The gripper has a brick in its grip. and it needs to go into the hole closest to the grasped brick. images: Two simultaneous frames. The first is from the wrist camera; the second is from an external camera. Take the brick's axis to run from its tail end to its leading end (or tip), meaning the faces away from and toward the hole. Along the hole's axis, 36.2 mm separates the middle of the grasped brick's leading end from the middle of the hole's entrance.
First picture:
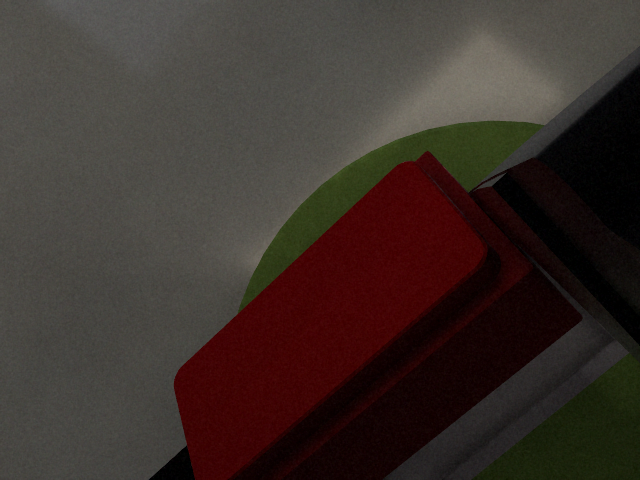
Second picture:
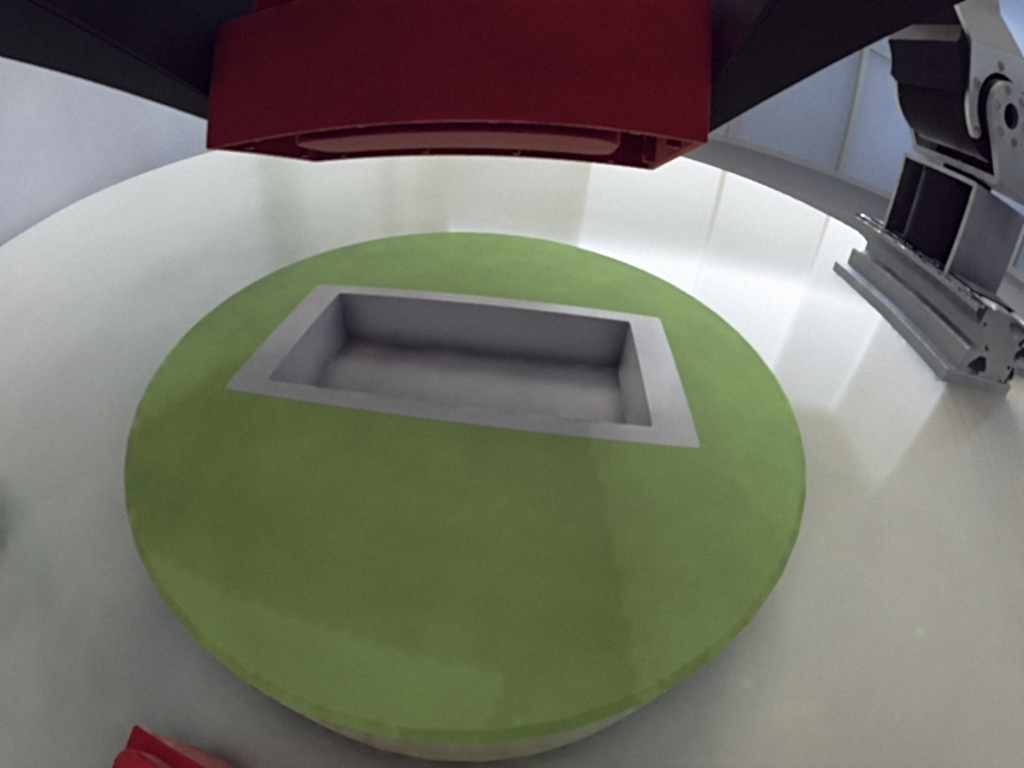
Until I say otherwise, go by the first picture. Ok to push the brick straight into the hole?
No. Tilt the brick's tail end 7.9° down in the image and 14.9° toward the camera, pivoting on its leading end. Move the brick 3 mm up in the image. Then push it straight in.
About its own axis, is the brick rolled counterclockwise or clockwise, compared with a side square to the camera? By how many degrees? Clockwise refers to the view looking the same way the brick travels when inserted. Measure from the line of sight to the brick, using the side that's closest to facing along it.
clockwise, 26.2°
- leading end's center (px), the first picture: (389, 370)
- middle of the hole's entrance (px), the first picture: (451, 374)
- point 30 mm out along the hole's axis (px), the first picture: (405, 359)
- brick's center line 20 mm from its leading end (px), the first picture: (321, 332)
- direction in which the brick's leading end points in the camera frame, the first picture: [0.61, 0.44, 0.66]
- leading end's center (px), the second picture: (450, 142)
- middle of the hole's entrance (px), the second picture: (464, 345)
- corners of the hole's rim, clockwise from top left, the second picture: (339, 292), (629, 321), (652, 426), (266, 379)
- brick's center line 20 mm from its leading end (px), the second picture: (460, 19)
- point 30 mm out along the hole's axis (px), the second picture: (468, 180)
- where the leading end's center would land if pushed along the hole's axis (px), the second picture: (449, 349)
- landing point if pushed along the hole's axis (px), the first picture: (448, 387)
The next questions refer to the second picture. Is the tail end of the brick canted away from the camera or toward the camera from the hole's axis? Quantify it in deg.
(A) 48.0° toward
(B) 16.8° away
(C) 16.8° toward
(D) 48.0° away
B
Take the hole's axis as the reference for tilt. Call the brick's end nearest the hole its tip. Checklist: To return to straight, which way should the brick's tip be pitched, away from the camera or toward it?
The tip should be pitched 16.8° away from the camera.
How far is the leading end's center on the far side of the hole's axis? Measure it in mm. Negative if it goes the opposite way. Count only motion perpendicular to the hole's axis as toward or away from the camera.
-1
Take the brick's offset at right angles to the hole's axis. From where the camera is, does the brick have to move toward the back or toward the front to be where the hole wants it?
back
